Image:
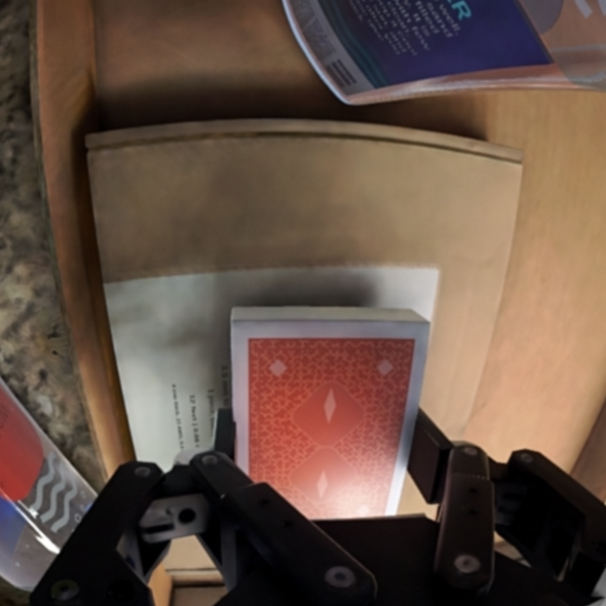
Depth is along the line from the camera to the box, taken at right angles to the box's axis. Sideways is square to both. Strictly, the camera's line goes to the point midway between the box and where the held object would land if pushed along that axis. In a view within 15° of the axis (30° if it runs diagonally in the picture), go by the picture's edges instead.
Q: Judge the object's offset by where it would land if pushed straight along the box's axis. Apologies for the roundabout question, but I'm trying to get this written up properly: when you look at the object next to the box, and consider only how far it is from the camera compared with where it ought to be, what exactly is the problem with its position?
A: It's too close to the camera
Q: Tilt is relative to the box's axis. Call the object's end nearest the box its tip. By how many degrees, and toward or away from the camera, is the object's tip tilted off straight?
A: 10 degrees, away from the camera.
